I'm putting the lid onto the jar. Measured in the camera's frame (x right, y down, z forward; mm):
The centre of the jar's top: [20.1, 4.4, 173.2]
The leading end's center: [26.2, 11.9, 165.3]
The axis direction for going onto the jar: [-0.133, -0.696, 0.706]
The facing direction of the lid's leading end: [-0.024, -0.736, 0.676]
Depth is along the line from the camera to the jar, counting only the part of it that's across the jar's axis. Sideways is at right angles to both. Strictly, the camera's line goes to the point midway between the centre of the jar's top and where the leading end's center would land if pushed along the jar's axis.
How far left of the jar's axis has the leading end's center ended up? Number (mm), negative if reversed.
-4.5
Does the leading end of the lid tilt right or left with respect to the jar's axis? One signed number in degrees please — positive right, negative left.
7
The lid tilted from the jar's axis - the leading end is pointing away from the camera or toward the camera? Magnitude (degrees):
toward, 1°
